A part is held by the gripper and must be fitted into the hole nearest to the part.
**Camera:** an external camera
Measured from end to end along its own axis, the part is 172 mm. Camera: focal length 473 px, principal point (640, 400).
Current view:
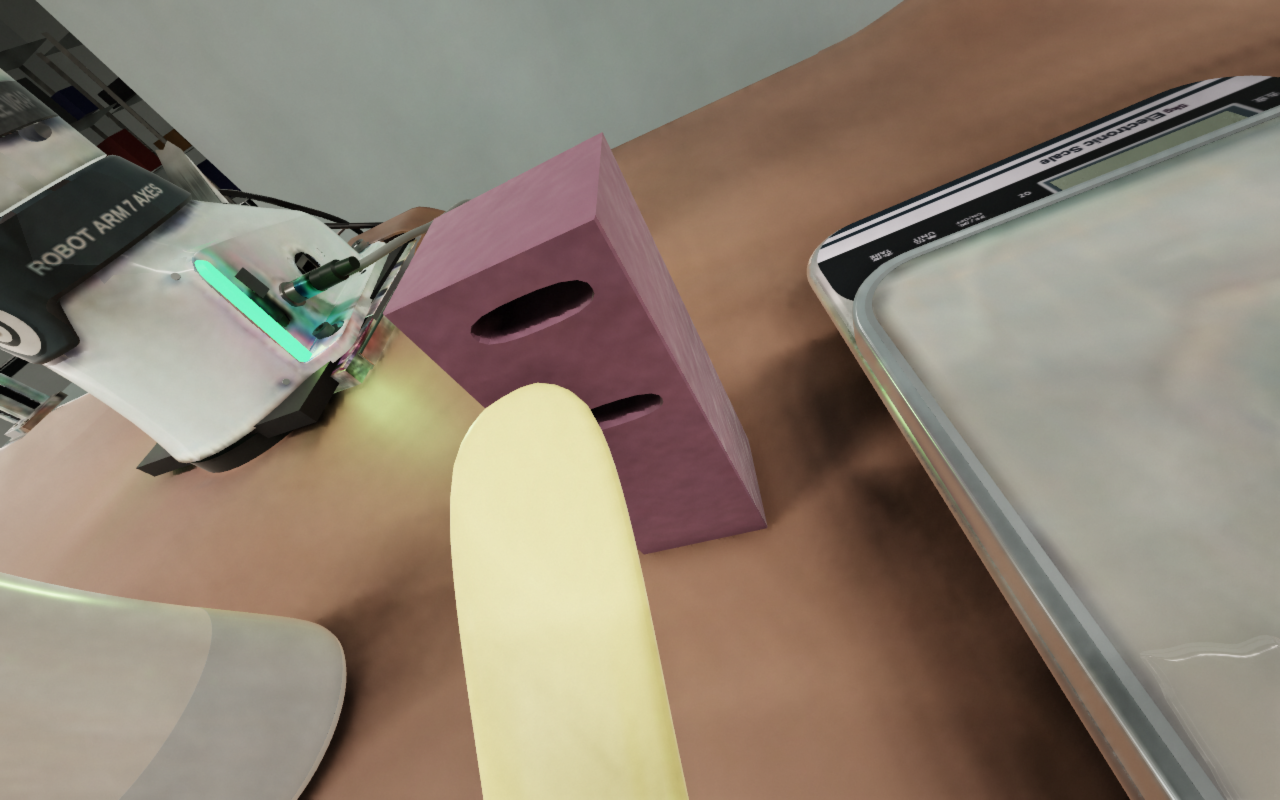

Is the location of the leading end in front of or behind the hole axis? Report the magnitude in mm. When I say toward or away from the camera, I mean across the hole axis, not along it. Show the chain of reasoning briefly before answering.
Leading end at (512, 394), hole at (530, 314)
Gap along the axis ≈ 18.9 mm
Pushed straight in, it lands at (530, 312)
Its miss has a component of 1.6 px toward the viewer
Scale that way ≈ 4.61 px/mm
Offset = 1.6 / 4.61 = 0.3 mm
So: in front, 0.3 mm
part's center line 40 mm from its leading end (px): (565, 719)
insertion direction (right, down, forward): [-0.02, -0.75, 0.67]
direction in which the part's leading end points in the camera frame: [-0.28, -0.77, 0.57]
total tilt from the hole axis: 16°
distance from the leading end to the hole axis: 0.4 mm
